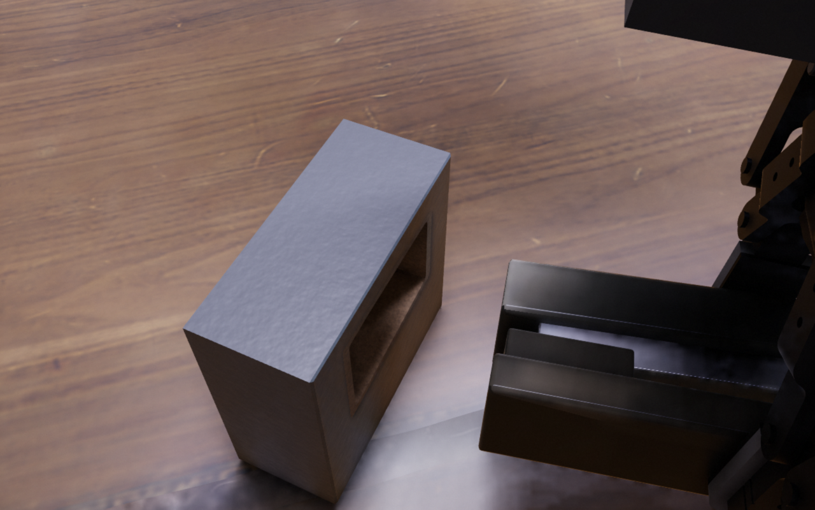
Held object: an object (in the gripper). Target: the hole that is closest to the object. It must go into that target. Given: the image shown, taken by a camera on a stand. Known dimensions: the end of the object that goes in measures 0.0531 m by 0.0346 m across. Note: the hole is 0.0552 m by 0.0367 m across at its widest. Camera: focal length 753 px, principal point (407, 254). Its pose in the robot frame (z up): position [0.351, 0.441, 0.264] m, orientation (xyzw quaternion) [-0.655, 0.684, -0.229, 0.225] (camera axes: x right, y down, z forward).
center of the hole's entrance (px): (391, 310)
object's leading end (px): (494, 349)
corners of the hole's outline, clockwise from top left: (427, 214), (425, 281), (355, 406), (348, 347)
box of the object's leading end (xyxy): [477, 251, 510, 451]
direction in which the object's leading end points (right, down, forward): [-0.98, -0.16, 0.13]
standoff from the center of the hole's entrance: 35.5 mm
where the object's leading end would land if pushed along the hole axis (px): (391, 309)
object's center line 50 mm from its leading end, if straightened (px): (653, 411)

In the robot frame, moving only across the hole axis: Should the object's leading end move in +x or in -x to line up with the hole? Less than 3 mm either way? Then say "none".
none

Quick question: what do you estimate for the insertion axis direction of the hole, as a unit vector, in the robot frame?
[0.46, 0.89, 0.00]

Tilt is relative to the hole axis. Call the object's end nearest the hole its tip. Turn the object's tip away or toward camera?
away

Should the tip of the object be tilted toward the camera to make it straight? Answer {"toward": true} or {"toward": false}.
{"toward": false}

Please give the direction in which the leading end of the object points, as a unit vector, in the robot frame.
[0.25, 0.97, 0.00]

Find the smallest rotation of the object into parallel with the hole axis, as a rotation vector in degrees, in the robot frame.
[0, 0, -13]

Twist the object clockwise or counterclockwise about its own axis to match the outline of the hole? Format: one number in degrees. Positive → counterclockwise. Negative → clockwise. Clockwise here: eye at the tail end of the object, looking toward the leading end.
5

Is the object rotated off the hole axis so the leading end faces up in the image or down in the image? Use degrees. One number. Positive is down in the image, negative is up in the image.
11

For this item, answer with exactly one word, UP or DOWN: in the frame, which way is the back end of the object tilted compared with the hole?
UP

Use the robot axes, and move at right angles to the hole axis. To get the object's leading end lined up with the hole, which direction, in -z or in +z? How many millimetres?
-z, 0.5 mm
